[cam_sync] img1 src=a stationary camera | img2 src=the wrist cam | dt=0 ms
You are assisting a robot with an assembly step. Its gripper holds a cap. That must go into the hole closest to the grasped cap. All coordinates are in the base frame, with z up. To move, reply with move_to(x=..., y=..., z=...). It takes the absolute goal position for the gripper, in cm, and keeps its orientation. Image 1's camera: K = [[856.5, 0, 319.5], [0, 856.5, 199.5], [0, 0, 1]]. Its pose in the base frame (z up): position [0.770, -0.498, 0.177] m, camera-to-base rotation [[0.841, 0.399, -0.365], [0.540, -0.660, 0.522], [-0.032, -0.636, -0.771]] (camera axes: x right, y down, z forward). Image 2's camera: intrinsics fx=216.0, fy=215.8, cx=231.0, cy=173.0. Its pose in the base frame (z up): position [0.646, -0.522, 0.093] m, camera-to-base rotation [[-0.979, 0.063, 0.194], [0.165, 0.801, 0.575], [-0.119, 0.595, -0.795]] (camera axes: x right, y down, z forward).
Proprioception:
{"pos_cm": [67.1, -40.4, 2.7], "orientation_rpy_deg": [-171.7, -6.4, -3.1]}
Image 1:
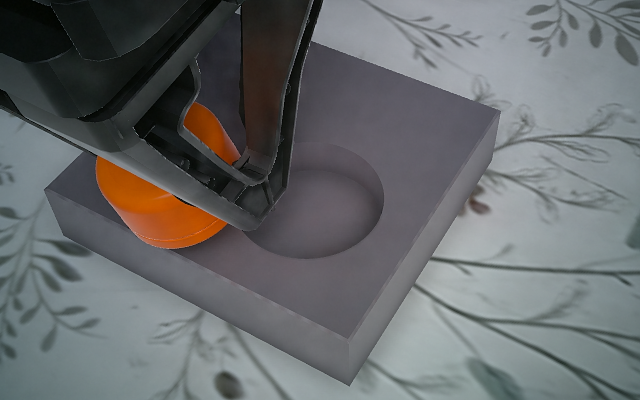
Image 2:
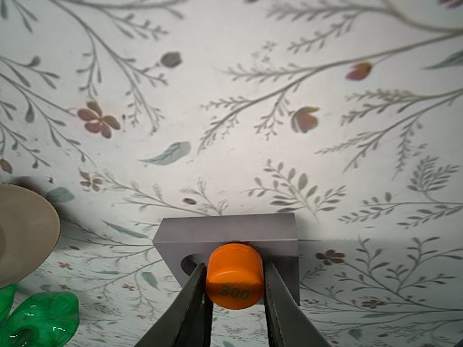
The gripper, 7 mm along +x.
move_to(x=67.8, y=-40.4, z=2.7)
